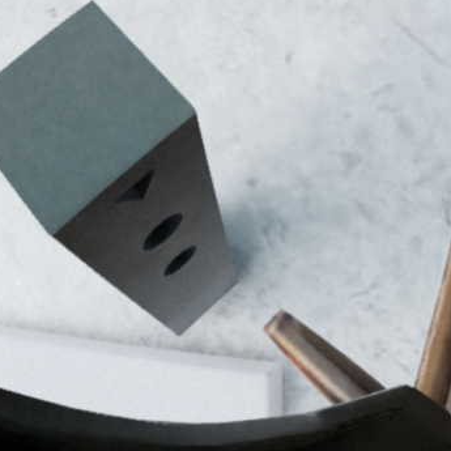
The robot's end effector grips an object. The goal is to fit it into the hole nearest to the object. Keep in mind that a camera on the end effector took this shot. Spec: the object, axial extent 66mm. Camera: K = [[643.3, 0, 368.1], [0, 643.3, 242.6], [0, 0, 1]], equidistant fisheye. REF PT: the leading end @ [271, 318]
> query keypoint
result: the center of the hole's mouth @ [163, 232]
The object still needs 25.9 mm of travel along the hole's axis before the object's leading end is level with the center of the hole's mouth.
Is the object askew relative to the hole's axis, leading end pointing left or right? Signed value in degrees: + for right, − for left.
-4.1
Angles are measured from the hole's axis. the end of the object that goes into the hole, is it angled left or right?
left
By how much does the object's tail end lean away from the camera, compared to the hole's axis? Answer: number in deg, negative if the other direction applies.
7.0
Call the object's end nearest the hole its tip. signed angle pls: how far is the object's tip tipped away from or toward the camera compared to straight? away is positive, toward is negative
-7.0°
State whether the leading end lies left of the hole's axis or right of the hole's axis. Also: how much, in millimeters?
3.9 mm right
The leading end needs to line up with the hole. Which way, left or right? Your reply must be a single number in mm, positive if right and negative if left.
-3.9
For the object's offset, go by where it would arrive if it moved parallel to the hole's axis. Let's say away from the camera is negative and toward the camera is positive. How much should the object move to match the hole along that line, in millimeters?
-2.0 mm
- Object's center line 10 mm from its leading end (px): [313, 356]
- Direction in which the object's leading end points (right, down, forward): [-0.73, -0.68, -0.06]
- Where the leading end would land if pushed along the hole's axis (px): [176, 215]
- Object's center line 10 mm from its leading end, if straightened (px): [310, 359]
